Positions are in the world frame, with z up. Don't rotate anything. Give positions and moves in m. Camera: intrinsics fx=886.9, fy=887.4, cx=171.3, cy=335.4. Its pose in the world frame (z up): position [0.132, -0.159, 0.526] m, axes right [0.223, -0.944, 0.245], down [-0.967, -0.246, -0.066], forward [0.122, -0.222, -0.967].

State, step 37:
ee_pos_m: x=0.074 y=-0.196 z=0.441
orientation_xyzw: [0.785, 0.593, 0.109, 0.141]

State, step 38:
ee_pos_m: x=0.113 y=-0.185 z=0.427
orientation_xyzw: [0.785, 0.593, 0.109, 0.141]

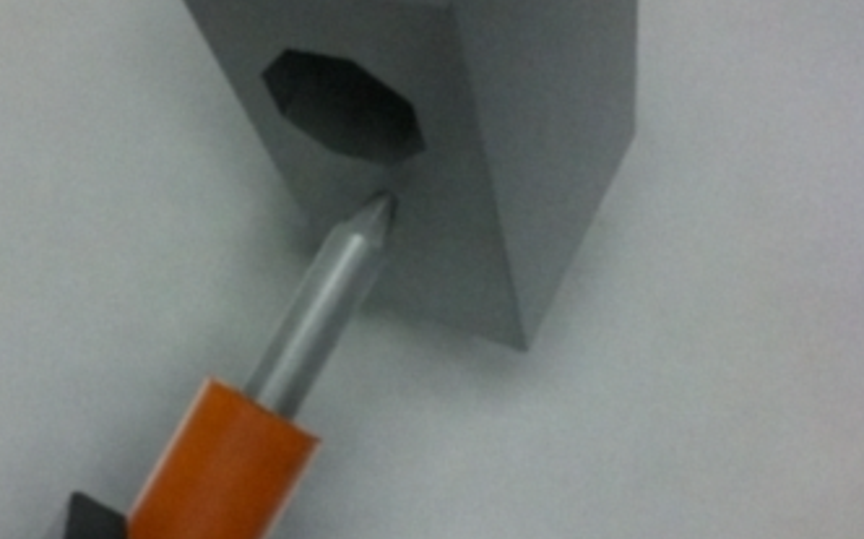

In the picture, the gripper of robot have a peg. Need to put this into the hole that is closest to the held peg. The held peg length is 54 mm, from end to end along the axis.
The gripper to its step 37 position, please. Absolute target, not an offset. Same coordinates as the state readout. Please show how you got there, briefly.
Now at x=0.113 y=-0.185 z=0.427
Move by x=-0.039 y=-0.011 z=0.014
x: 0.113 - 0.039 = 0.074
y: -0.185 - 0.011 = -0.196
z: 0.427 + 0.014 = 0.441
Answer: x=0.074 y=-0.196 z=0.441
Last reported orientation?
[0.785, 0.593, 0.109, 0.141]
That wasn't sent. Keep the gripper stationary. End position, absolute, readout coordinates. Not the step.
x=0.113 y=-0.185 z=0.427
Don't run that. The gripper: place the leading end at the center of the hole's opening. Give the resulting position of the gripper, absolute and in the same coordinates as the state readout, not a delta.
x=0.117 y=-0.175 z=0.434
